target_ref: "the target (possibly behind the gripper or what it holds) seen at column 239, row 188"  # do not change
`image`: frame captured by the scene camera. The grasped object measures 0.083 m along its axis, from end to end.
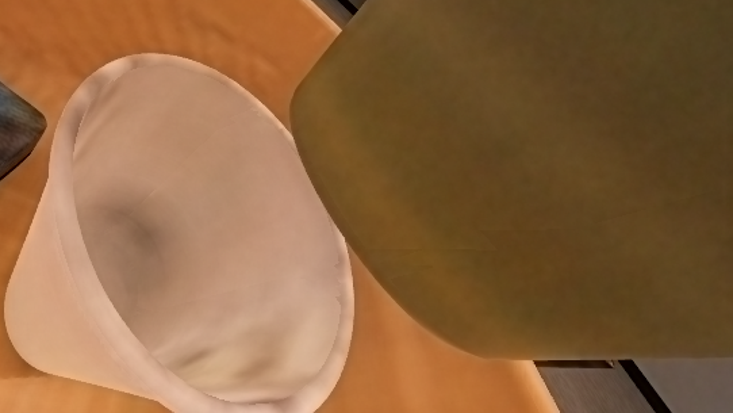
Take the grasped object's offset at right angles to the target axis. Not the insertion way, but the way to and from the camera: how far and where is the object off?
3.8 mm too far from the camera
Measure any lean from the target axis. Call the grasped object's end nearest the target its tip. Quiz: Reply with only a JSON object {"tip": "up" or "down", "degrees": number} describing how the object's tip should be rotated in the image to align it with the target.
{"tip": "up", "degrees": 3}
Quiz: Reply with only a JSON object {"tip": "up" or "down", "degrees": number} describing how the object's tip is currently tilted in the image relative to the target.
{"tip": "down", "degrees": 3}
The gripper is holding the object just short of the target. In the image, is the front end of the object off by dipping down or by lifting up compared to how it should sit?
down
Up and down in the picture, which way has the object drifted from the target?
Down
